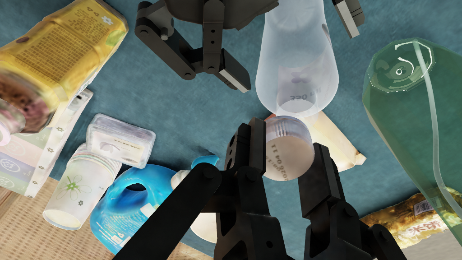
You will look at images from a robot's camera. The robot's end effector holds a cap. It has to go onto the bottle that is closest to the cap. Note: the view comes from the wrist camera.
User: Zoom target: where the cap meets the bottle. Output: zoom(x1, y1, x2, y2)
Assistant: zoom(230, 50, 360, 180)
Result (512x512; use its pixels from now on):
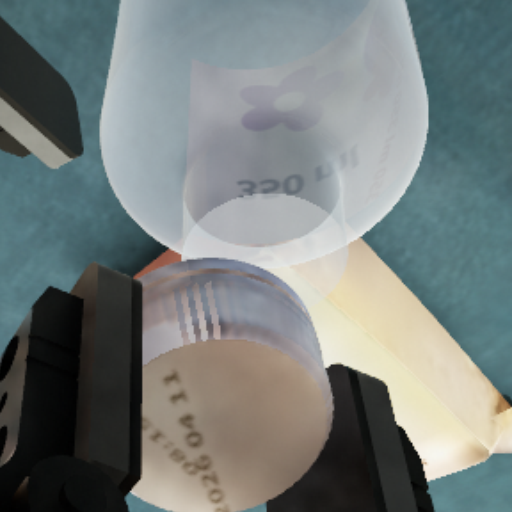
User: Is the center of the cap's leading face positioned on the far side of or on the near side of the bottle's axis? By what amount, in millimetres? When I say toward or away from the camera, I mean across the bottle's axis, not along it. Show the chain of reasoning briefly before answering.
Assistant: Leading end at (200, 355), bottle at (263, 259)
Gap along the axis ≈ 18.8 mm
Pushed straight on, it lands at (199, 273)
Its miss has a component of 10.4 px to the far side
Scale that way ≈ 4.97 px/mm
Offset = 10.4 / 4.97 = 2.1 mm
=> far side, 2.1 mm
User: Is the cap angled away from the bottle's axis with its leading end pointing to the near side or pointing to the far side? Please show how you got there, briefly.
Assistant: If it were straight, the cap would be seen about 44° from end-on
It's seen about 35° from end-on
Its back end leans 44 - 35 = 9° to the near side, so its leading end points to the far side
=> far side
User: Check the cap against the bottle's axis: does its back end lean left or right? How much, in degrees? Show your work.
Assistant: Leading end at (200, 355)
10 mm back along its center line: (210, 396)
If it were straight, that would be at (201, 405)
The difference has a component of 9.9 px right
At about 7.33 px/mm, that's 9.9 / 7.33 = 1.4 mm
Its back end leans asin(1.4 / 10) = 8° that way, so its leading end points left
=> right, 8°
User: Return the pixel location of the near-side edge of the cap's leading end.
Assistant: (191, 258)
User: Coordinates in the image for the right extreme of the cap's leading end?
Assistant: (315, 342)
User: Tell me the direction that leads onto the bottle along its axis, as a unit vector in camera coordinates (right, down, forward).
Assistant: [0.11, -0.66, 0.74]
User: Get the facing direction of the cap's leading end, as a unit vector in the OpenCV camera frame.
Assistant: [0.00, -0.53, 0.85]
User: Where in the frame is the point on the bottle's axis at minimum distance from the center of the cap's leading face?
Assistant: (270, 342)
